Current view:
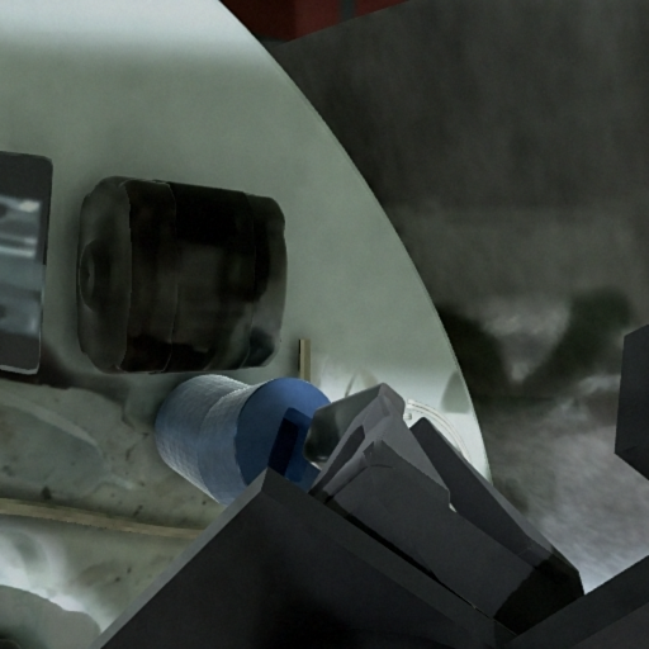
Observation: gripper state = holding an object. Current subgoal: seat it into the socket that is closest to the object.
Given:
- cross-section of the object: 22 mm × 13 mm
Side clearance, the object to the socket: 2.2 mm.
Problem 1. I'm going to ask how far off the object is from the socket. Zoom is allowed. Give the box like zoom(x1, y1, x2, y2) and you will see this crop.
zoom(250, 350, 410, 510)
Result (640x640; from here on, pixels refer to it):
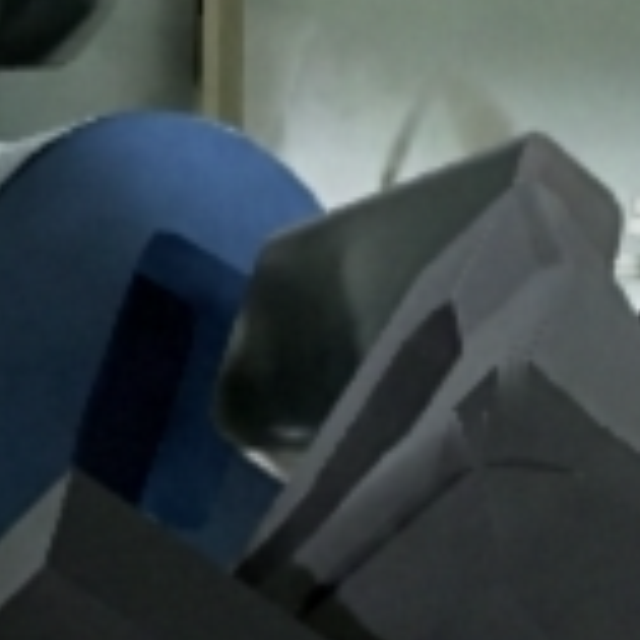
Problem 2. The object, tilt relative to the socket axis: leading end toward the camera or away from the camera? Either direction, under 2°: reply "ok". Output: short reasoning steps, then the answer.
If it were straight, the object would be seen about 37° from end-on
It's seen about 45° from end-on
Its back end leans 45 - 37 = 8° away from the camera, so its leading end points toward the camera
Answer: toward
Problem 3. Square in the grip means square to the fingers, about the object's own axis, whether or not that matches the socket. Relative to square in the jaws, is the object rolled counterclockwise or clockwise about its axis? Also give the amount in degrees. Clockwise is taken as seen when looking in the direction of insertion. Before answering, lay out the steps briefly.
Across its leading end, its midline runs from [226, 323] to [324, 397]
Square in the fingers, that would run from [229, 318] to [322, 402]
So it's rolled about 5° counterclockwise
Answer: counterclockwise, 5°
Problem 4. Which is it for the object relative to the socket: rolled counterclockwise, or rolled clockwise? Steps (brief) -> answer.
Across its leading end, its midline runs from [226, 323] to [324, 397]
Matched to the socket, that would run from [225, 329] to [325, 391]
So it's rolled about 6° clockwise
Answer: clockwise
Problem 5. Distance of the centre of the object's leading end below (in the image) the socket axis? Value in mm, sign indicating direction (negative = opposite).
-0.3
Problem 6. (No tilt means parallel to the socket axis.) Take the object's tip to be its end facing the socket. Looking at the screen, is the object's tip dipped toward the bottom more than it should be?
Yes
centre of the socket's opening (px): [177, 378]
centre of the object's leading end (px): [276, 360]
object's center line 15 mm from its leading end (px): [387, 322]
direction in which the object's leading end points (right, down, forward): [-0.67, 0.35, 0.65]
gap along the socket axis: 15.9 mm
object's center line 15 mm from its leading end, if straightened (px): [377, 345]
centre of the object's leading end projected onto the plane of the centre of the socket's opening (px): [179, 375]
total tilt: 10°
